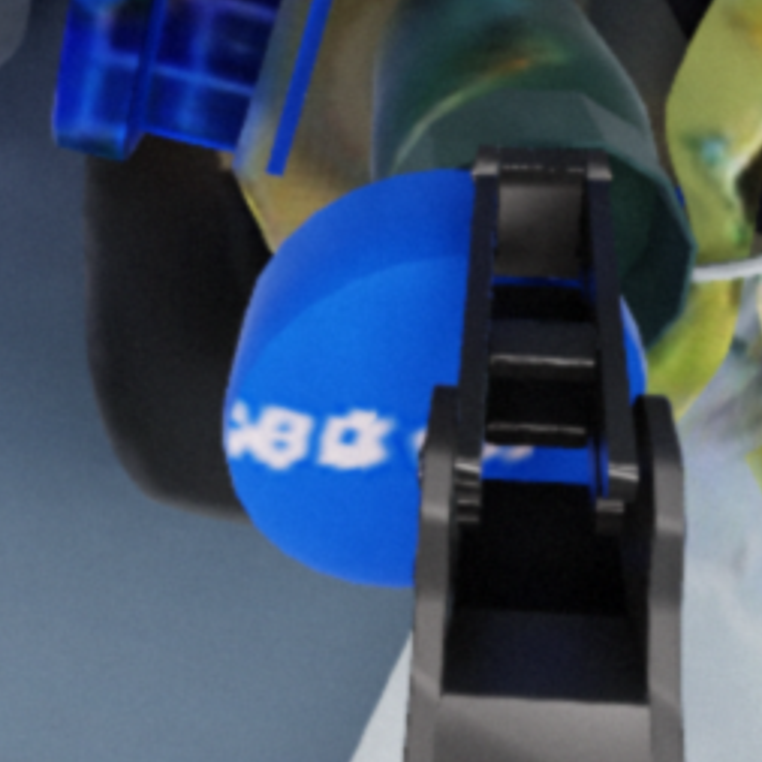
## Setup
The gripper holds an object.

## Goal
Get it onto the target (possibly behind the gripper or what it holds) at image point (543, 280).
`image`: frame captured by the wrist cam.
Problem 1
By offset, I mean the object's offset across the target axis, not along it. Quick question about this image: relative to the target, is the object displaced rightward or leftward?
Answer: It's displaced leftward.
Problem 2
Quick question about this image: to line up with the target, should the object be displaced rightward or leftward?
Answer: It should be displaced rightward.
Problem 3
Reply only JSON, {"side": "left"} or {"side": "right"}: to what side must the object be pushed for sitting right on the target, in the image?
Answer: {"side": "right"}
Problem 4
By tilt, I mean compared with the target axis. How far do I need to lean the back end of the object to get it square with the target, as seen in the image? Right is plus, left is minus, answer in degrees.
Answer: -3°
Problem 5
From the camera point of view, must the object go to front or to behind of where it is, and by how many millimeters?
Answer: To front, 1.2 mm
